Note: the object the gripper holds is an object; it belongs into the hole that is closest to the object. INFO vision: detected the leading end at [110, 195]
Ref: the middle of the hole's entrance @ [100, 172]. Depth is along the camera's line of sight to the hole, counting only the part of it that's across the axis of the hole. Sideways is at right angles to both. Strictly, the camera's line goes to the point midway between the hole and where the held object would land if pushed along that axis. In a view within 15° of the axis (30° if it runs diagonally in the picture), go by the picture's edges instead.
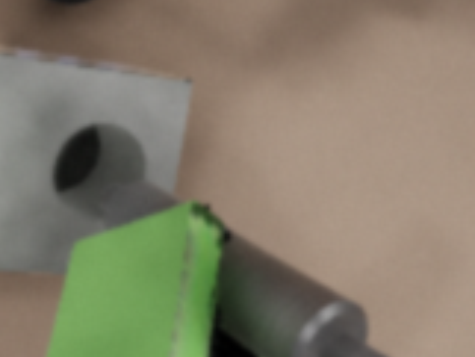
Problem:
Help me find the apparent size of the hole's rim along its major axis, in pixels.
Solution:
100 px
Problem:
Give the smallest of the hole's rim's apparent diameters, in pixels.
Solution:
89 px
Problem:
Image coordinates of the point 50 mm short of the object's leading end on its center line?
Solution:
[285, 316]
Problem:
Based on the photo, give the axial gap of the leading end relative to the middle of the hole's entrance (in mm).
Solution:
4.9 mm
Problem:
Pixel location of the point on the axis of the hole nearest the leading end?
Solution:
[112, 178]
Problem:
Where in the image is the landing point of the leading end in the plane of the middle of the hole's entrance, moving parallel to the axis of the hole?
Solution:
[99, 188]
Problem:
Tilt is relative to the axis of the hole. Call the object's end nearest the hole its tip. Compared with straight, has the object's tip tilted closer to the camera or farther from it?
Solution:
Closer to the camera.
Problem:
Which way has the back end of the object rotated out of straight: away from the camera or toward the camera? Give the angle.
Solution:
Away from the camera, 4°
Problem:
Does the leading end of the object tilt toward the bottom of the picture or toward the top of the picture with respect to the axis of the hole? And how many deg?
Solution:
Up, 3°
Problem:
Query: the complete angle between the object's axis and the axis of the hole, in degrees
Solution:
5°
